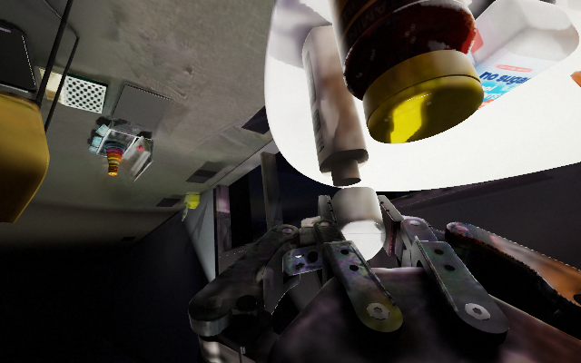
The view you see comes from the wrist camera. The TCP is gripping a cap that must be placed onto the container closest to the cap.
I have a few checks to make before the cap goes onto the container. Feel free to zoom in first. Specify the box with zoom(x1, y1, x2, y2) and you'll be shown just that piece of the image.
zoom(310, 150, 420, 260)
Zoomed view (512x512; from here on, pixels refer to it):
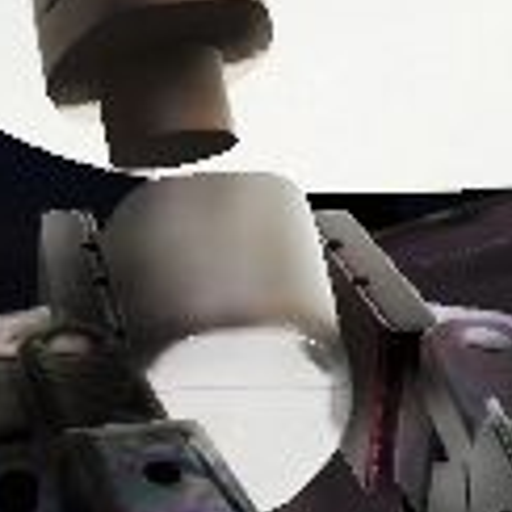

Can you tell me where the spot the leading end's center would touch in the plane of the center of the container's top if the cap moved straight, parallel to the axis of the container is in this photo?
(172, 155)

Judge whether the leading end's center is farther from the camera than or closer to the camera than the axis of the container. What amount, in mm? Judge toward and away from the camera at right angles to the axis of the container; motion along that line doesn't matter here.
1.9 mm farther

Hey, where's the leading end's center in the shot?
(198, 284)

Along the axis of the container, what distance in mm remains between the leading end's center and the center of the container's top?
18.6 mm

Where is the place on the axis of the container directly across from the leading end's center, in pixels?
(200, 282)

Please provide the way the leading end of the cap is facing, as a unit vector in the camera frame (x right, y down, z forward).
[0.01, -0.71, 0.70]

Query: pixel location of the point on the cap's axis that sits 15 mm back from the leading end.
(217, 378)

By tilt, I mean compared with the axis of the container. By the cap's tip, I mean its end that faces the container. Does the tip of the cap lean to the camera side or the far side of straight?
It leans to the far side, by 27°.

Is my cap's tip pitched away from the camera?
Yes.

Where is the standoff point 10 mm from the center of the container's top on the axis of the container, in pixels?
(188, 220)

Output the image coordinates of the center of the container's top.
(174, 151)
